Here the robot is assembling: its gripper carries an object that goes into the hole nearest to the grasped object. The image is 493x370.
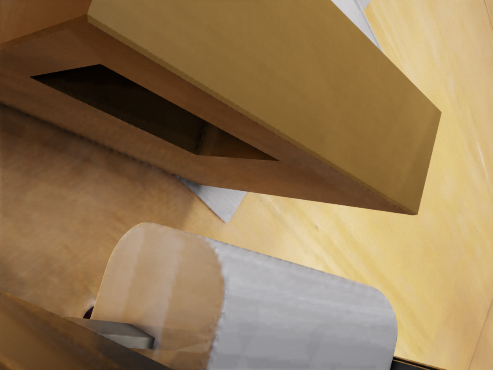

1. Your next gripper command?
Move the object 25.9 mm left and 14.9 mm away from the camera. Then guide it straight in.
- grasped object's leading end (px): [272, 256]
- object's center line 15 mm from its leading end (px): [247, 348]
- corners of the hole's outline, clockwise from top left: [28, 76], [100, 63], [280, 161], [196, 154]
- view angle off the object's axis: 90°
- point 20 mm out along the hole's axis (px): [128, 219]
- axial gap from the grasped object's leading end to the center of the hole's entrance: 19.4 mm
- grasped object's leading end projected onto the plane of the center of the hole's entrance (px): [303, 144]
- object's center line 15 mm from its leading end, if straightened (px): [246, 348]
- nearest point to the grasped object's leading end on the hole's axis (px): [129, 216]
